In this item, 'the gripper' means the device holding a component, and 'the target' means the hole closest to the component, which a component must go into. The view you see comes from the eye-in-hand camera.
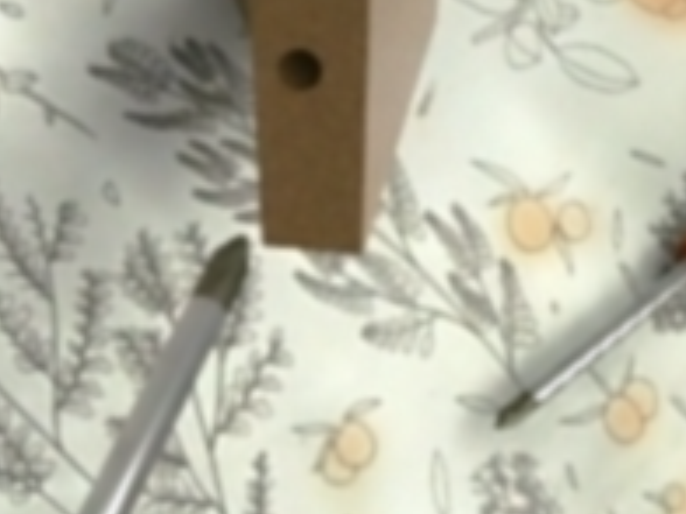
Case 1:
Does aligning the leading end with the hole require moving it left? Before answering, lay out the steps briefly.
Leading end at [243, 237], hole at [299, 70]
Gap along the axis ≈ 29.2 mm
Pushed straight in, it lands at [311, 76]
Its miss has a component of 13.8 px right
Scale that way ≈ 9.12 px/mm
Offset = 13.8 / 9.12 = 1.5 mm
Answer: Yes

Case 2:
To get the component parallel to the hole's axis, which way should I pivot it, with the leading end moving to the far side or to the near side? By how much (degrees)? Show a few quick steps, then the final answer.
Leading end at [243, 237]
30 mm back along its center line: [107, 507]
If it were straight, that would be at [144, 471]
The difference has a component of 58.8 px to the far side
At about 7.28 px/mm, that's 58.8 / 7.28 = 8.1 mm
Its back end leans asin(8.1 / 30) = 16° that way, so its leading end points to the near side
Answer: Far side, 16°

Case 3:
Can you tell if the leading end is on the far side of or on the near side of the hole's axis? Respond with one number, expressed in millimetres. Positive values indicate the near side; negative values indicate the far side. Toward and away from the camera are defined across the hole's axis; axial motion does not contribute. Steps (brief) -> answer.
Leading end at [243, 237], hole at [299, 70]
Gap along the axis ≈ 29.2 mm
Pushed straight in, it lands at [311, 76]
Its miss has a component of 1.2 px to the far side
Scale that way ≈ 8.32 px/mm
Offset = 1.2 / 8.32 = 0.1 mm
Answer: -0.1

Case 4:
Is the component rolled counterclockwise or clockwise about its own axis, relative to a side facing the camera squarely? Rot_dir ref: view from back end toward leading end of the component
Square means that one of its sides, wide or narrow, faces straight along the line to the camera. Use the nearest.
Counterclockwise

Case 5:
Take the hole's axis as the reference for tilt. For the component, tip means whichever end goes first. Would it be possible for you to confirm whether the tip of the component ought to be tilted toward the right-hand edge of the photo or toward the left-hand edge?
It ought to be tilted toward the left-hand edge.
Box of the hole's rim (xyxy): [277, 48, 322, 90]
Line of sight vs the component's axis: 55°
